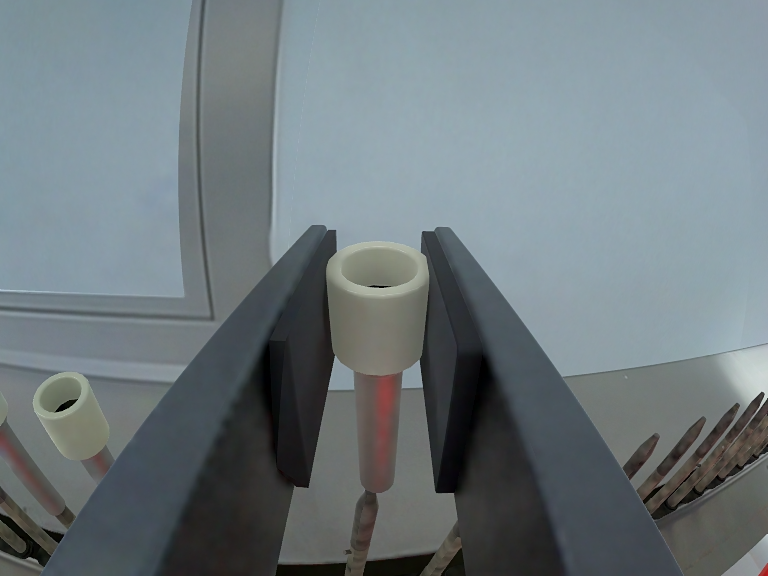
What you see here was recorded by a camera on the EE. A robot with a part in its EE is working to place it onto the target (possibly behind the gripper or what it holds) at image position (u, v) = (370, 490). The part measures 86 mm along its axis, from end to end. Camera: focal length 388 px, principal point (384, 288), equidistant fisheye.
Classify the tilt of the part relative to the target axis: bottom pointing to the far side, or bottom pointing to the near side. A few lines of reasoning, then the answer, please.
Bottom at (377, 478)
50 mm back along its center line: (377, 387)
If it were straight, that would be at (397, 377)
The difference has a component of 12.0 px to the near side
At about 2.59 px/mm, that's 12.0 / 2.59 = 4.6 mm
Its back end leans asin(4.6 / 50) = 5° that way, so its bottom points to the far side
Final answer: Far side

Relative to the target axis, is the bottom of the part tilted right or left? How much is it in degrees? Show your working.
Bottom at (377, 478)
50 mm back along its center line: (377, 387)
If it were straight, that would be at (397, 377)
The difference has a component of 17.1 px left
At about 3.83 px/mm, that's 17.1 / 3.83 = 4.5 mm
Its back end leans asin(4.5 / 50) = 5° that way, so its bottom points right
Final answer: 5 degrees right
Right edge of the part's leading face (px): (394, 480)
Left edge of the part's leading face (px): (360, 475)
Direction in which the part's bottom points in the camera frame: [-0.02, 0.83, 0.56]
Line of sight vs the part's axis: 28 degrees
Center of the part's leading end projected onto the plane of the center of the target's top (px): (374, 490)
